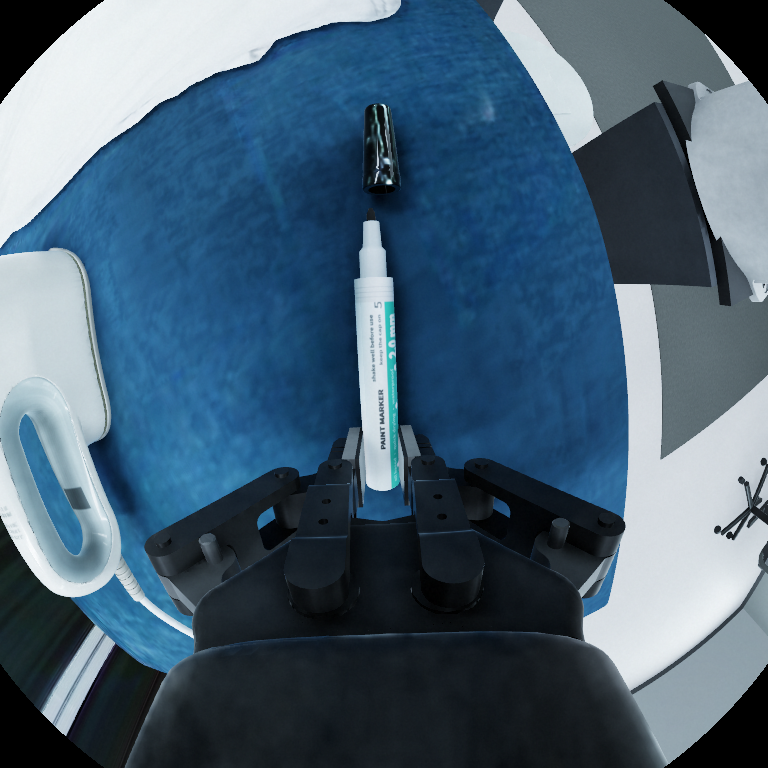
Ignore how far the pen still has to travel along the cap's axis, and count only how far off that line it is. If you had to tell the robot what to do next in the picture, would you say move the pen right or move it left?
I'd say move it right.
